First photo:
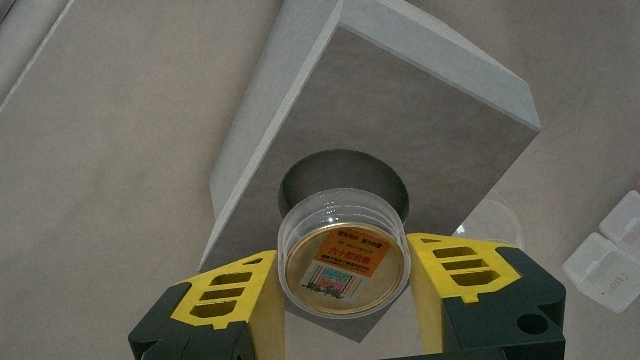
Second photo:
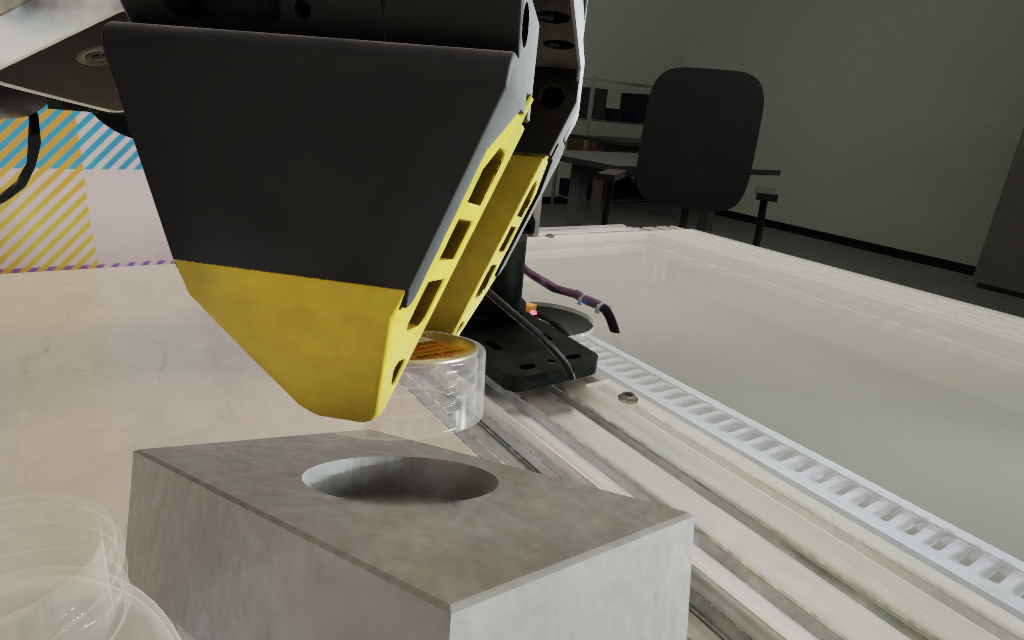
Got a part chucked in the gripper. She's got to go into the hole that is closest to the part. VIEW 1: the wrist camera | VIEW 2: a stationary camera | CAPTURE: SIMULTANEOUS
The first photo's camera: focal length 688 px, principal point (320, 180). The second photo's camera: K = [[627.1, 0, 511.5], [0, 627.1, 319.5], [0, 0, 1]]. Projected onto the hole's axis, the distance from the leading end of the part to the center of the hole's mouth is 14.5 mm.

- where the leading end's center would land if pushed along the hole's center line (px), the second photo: (391, 475)
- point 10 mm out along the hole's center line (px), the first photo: (340, 224)
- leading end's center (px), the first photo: (340, 240)
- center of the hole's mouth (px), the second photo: (402, 476)
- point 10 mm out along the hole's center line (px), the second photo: (406, 431)
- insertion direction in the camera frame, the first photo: [0.11, -0.57, 0.82]
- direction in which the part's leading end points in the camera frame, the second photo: [-0.06, 0.99, 0.16]
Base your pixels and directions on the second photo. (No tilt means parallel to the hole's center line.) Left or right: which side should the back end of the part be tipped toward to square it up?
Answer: Right
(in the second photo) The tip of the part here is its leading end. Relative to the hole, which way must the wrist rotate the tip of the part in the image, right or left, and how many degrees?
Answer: Left, 2 degrees
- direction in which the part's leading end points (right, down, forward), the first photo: [-0.06, -0.54, 0.84]
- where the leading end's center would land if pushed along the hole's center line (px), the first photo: (344, 211)
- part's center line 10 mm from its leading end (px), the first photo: (343, 260)
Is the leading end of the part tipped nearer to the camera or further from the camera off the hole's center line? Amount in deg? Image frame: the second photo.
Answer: further, 10°
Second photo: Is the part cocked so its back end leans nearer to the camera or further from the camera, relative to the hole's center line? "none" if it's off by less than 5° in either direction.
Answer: nearer
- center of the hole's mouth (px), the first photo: (342, 205)
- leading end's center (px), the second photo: (395, 410)
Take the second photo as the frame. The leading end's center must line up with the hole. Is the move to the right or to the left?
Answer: right
